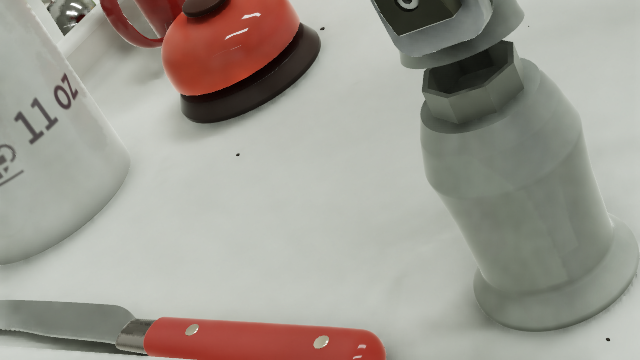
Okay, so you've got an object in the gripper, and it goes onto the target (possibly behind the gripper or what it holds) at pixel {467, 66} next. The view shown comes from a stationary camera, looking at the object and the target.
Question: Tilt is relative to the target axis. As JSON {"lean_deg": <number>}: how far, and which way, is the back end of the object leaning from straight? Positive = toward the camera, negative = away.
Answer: {"lean_deg": -9}
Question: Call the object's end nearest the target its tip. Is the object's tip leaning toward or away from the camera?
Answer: It's leaning toward the camera.
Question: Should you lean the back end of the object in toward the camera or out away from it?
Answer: toward
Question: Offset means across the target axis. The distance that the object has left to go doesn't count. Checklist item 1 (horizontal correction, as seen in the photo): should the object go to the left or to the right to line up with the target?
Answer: Left
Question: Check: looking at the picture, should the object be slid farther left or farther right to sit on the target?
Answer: Farther left
